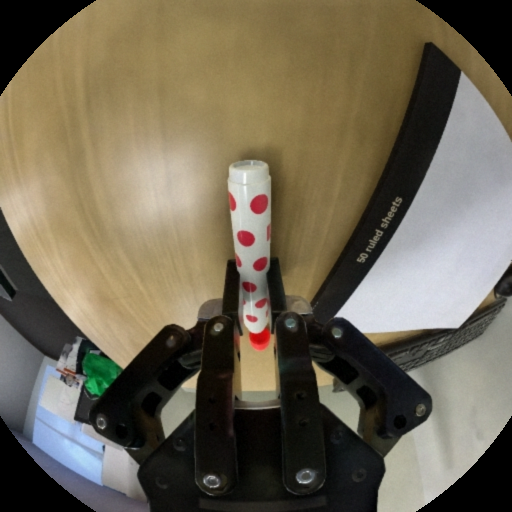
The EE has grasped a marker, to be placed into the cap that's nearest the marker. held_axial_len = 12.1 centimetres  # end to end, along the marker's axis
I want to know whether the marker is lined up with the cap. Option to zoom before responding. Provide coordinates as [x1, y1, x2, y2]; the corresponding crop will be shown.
[240, 270, 340, 370]
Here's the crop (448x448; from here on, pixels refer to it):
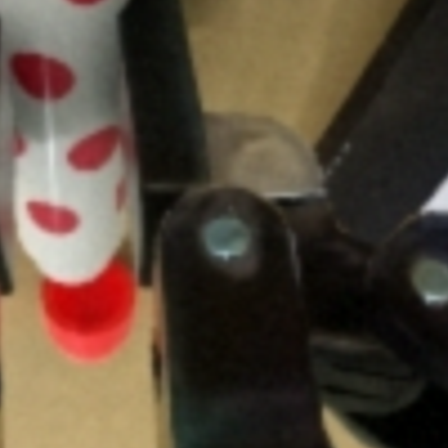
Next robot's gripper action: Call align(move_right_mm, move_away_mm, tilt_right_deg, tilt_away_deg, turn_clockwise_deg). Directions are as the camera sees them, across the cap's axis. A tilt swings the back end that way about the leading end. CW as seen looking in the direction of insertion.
align(2.4, 1.9, 0, 0, 0)
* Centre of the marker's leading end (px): [73, 272]
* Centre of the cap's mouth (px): [88, 293]
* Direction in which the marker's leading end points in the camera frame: [0.03, 0.76, 0.65]
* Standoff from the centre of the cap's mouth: 11.4 mm
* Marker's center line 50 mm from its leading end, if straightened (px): [63, 83]
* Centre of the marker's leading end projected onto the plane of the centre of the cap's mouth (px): [75, 302]
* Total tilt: 0 degrees
